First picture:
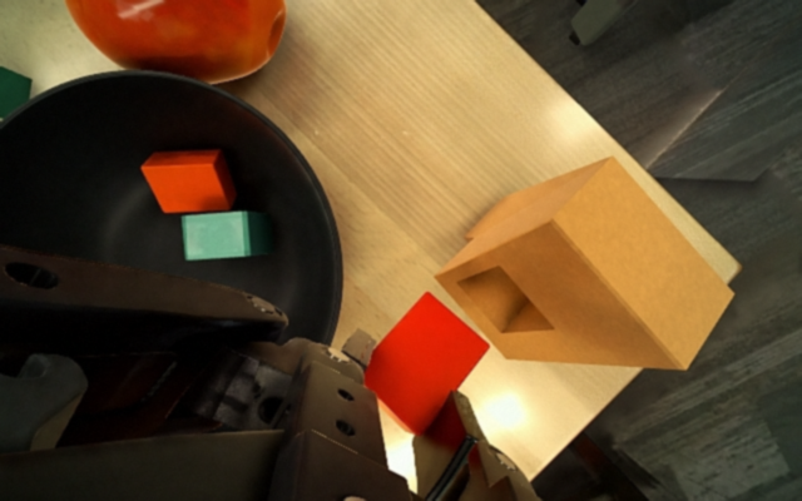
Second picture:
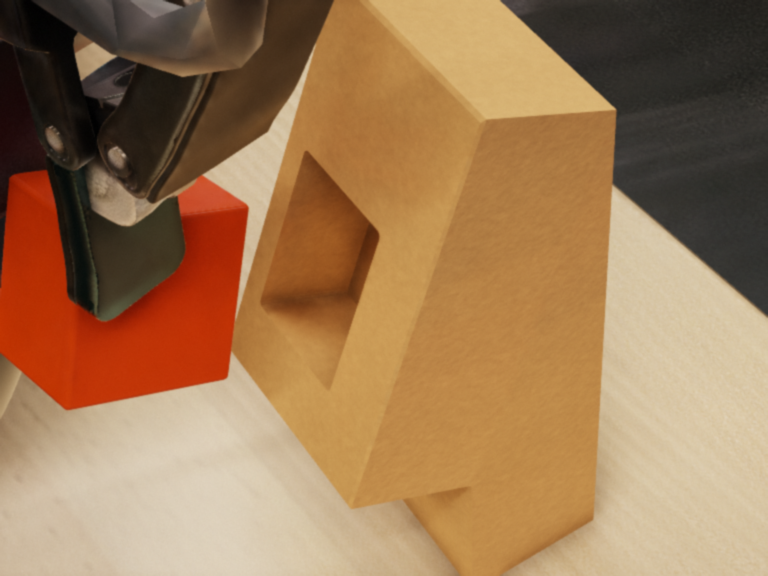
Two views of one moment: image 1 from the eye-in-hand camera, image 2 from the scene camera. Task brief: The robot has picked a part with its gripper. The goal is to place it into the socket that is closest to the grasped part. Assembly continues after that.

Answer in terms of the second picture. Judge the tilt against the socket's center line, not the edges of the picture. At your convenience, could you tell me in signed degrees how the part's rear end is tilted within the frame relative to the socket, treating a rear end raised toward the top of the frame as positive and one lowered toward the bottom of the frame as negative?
-2°

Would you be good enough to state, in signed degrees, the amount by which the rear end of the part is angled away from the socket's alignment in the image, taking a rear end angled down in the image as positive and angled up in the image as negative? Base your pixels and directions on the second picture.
+2°

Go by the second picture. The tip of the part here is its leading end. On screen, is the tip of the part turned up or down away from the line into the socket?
up

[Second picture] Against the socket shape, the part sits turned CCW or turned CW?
CCW

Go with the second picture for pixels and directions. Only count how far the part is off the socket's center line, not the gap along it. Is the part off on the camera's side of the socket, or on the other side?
the other side

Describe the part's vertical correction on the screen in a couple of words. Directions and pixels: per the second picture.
Move it down

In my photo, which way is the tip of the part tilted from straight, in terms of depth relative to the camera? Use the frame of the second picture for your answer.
Away from the camera

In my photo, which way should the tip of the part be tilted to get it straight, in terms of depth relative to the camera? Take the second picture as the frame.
Toward the camera

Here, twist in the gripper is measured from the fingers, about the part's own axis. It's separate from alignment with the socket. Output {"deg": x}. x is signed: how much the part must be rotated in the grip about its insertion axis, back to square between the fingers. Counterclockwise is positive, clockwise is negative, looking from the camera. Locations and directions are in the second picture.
{"deg": -7}

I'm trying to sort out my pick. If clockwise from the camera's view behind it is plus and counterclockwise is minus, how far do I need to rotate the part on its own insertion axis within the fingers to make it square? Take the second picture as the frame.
7°
